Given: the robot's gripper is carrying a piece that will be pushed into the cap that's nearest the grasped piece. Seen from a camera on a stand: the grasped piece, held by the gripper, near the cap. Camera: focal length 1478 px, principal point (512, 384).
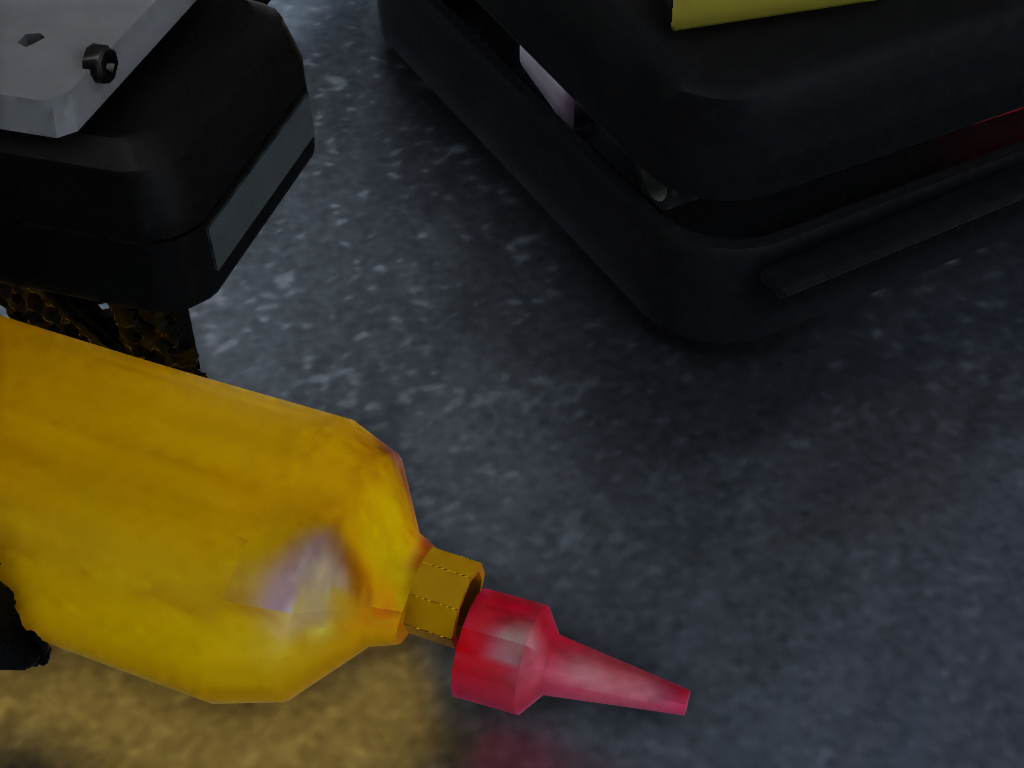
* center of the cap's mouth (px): (471, 642)
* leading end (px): (468, 606)
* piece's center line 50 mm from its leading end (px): (208, 519)
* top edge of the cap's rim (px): (485, 595)
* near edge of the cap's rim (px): (460, 640)
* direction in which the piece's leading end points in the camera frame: [0.94, 0.28, -0.22]
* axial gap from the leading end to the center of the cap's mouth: 1.6 mm
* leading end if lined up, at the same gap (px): (463, 640)
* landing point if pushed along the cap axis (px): (477, 608)
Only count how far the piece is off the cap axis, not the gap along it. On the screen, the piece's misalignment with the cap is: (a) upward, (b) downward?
(a) upward
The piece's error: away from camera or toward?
Toward the camera.
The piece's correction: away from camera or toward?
Away from the camera.
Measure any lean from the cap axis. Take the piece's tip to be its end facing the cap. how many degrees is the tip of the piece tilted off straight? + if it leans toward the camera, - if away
-3°
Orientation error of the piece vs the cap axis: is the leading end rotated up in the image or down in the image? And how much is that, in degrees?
down, 3 degrees
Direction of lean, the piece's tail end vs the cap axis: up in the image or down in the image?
up
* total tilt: 4 degrees
